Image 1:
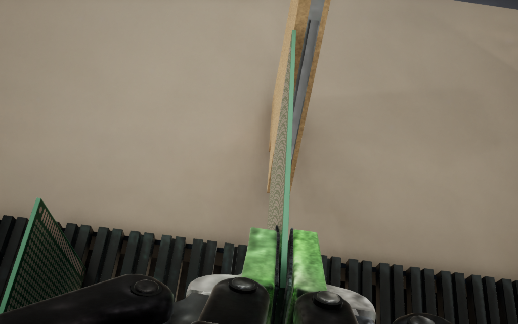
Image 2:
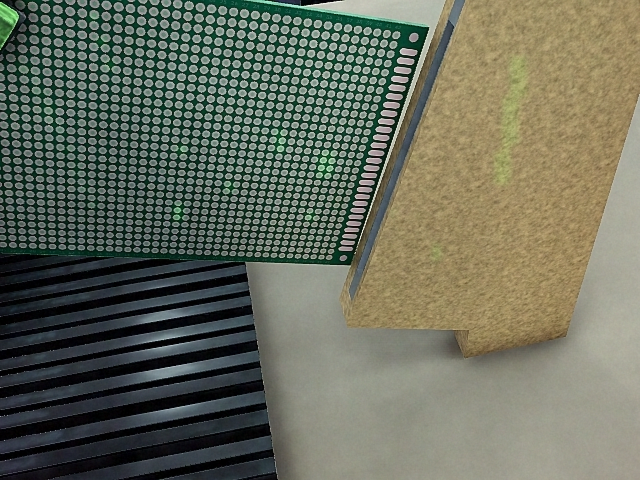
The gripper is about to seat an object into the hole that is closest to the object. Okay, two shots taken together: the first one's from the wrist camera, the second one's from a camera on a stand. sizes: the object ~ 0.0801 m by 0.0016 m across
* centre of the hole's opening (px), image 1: [298, 103]
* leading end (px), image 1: [282, 108]
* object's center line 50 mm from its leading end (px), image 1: [277, 188]
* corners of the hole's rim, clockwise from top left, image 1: [308, 19], [319, 20], [289, 169], [281, 168]
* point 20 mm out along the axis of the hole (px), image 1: [297, 131]
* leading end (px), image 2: [384, 160]
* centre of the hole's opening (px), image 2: [398, 165]
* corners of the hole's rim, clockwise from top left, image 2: [448, 19], [454, 26], [360, 278], [357, 269]
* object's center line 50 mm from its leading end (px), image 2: [209, 145]
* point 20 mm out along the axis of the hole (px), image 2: [329, 158]
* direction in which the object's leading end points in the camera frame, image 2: [0.96, 0.04, 0.29]
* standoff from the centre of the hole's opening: 1.4 mm
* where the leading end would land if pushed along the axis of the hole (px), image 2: [389, 160]
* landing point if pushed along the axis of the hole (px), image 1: [282, 106]

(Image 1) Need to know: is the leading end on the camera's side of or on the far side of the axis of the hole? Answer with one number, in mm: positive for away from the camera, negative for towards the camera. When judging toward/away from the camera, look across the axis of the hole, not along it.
2.3

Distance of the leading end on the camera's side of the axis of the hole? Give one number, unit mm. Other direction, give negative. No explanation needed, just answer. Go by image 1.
-2.3

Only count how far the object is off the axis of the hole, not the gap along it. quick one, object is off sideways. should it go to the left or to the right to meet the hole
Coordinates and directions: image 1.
to the right

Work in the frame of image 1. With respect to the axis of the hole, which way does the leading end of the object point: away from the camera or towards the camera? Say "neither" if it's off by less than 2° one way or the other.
neither

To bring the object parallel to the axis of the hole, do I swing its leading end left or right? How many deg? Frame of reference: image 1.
0°

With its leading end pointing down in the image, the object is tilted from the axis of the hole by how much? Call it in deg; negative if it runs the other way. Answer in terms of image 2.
-1

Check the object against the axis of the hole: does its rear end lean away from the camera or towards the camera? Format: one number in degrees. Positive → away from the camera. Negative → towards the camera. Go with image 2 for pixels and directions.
0
